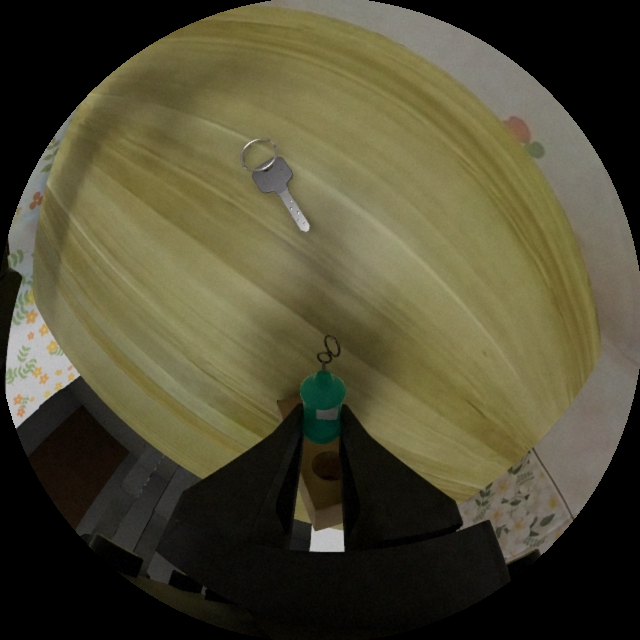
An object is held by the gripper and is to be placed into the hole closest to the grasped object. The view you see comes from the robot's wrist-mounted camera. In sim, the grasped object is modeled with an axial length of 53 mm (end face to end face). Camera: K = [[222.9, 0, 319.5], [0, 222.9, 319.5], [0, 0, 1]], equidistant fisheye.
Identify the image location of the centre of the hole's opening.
(331, 465)

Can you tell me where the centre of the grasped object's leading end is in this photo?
(321, 427)

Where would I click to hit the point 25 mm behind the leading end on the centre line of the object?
(322, 398)

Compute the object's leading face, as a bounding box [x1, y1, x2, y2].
[302, 411, 341, 444]

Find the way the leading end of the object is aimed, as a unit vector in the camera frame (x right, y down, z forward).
[-0.01, 0.83, 0.55]

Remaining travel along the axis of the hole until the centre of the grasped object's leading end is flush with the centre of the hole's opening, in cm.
3.5 cm

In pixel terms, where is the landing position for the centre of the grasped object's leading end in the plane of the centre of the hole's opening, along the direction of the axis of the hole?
(319, 465)

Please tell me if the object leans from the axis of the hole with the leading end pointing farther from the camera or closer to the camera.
farther
